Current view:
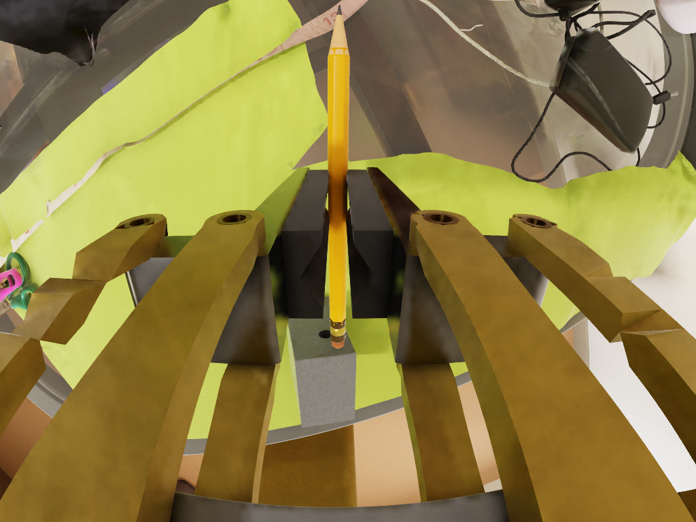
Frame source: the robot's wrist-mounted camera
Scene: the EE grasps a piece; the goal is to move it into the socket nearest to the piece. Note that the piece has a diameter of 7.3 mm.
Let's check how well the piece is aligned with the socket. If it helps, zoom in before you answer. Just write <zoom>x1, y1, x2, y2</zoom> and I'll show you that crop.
<zoom>260, 240, 420, 400</zoom>
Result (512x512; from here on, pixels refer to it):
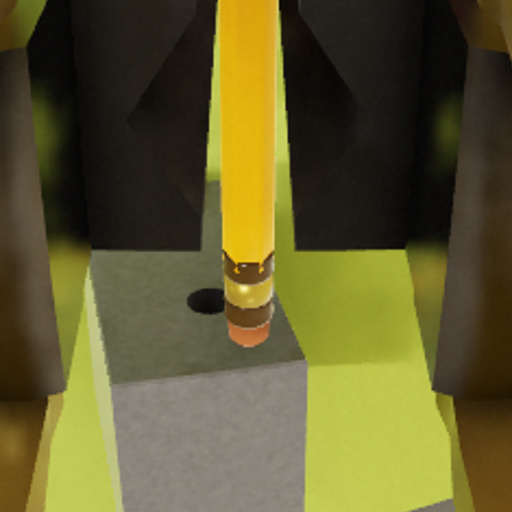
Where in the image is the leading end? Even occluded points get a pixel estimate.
(248, 337)
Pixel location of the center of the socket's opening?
(210, 300)
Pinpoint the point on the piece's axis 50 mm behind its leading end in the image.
(248, 52)
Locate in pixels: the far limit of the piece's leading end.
(248, 324)
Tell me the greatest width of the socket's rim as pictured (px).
48 px
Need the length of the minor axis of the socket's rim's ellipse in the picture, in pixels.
26 px
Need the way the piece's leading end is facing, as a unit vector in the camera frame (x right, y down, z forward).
[-0.01, 0.87, 0.50]
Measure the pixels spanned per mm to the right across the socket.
5.8
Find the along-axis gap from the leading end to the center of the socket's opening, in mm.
7.4 mm
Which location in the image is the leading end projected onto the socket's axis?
(209, 264)
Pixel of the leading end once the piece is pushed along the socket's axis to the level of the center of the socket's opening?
(249, 376)
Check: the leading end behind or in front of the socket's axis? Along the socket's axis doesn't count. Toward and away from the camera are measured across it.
In front
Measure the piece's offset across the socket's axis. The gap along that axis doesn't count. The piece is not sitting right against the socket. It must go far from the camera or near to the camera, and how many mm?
Far from the camera, by 21.7 mm.
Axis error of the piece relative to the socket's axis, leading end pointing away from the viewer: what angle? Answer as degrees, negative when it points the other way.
+9
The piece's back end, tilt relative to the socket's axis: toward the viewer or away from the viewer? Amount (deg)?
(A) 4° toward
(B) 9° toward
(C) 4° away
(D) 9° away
B
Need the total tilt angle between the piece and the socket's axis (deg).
9°
